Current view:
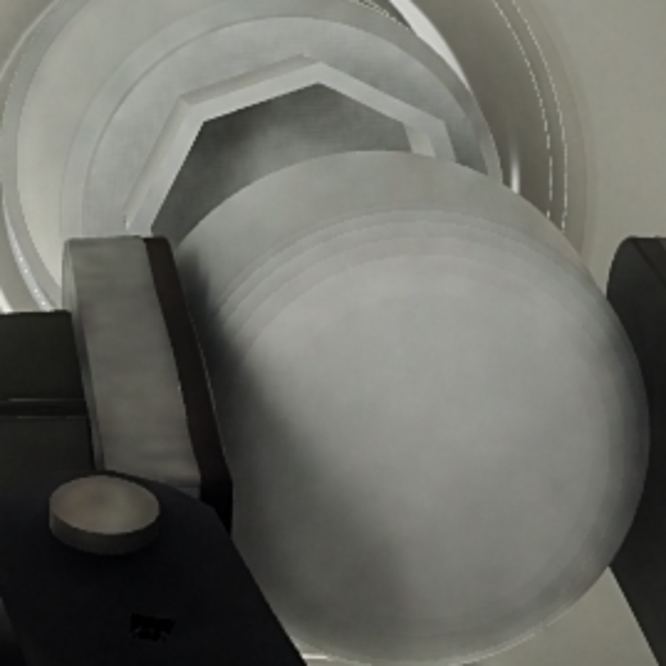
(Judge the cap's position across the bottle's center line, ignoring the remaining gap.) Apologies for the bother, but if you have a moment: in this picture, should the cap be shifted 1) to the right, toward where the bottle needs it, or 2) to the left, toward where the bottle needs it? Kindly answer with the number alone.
2

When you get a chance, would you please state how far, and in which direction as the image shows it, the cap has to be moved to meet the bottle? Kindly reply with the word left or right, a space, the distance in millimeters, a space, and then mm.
left 1.1 mm

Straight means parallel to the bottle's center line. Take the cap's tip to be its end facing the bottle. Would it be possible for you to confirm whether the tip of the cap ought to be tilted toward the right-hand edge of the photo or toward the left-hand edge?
It ought to be tilted toward the right-hand edge.

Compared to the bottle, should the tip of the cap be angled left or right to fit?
Right.

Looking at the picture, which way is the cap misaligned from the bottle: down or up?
Down

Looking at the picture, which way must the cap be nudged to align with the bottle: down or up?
Up

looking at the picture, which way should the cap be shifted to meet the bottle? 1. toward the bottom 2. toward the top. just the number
2

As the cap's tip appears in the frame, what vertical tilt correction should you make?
Tip tilted down
